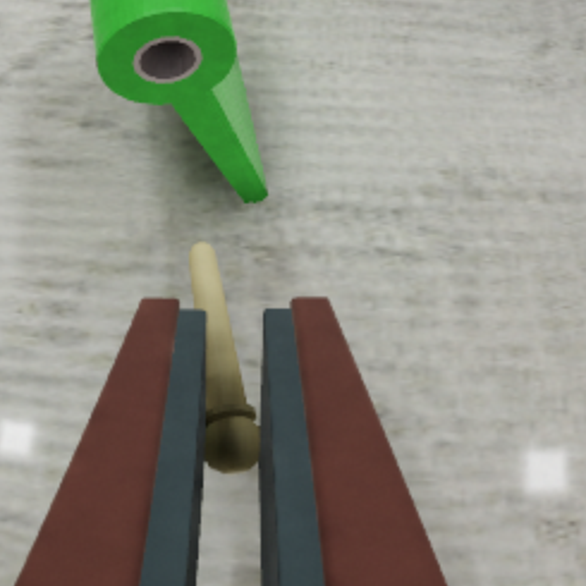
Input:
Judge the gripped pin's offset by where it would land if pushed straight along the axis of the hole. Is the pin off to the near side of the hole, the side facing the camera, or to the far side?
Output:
far
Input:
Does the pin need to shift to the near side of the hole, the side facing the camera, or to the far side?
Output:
near
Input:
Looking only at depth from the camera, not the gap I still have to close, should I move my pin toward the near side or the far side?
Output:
Toward the near side.
